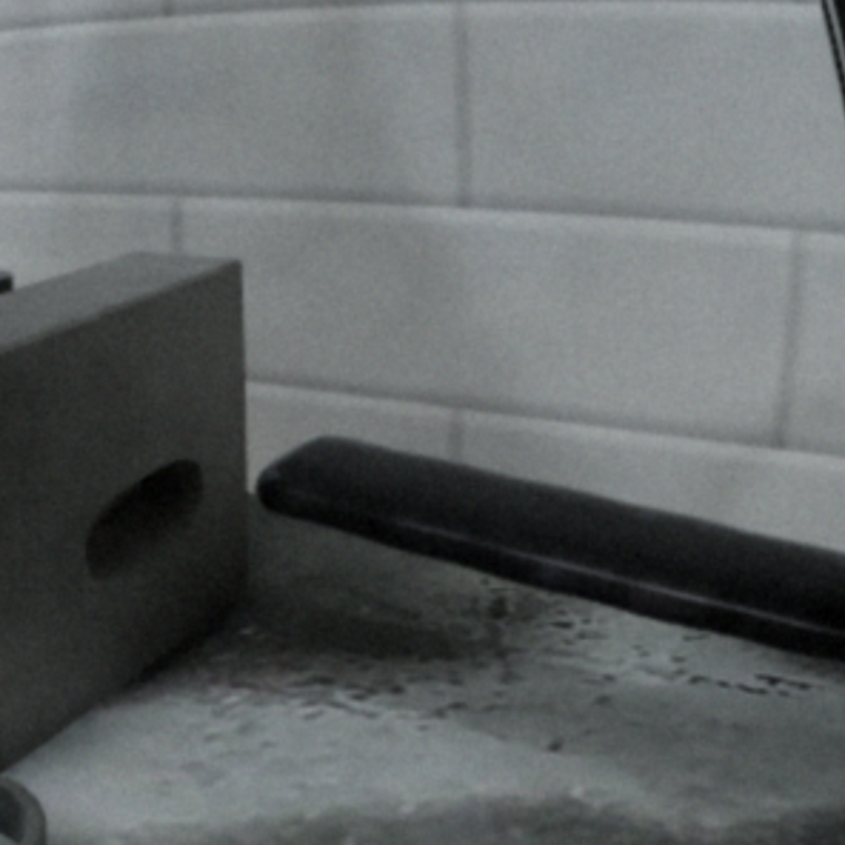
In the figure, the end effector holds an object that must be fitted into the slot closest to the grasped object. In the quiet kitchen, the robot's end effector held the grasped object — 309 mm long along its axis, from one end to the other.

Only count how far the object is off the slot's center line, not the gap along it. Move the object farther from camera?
No

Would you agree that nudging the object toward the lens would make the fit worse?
No

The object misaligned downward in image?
No

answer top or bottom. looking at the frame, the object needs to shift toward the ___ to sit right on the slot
bottom

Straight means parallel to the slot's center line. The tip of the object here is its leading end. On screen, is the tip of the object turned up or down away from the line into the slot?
up

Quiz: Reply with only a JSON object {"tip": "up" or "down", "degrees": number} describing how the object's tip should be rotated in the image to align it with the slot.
{"tip": "down", "degrees": 3}

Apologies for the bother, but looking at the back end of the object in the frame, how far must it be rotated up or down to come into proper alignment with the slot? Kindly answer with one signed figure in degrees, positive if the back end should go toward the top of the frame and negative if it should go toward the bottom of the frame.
+3°

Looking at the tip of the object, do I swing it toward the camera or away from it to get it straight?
Away

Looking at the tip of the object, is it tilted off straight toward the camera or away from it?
Toward

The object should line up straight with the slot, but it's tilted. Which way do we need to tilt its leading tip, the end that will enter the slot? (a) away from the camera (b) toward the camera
a
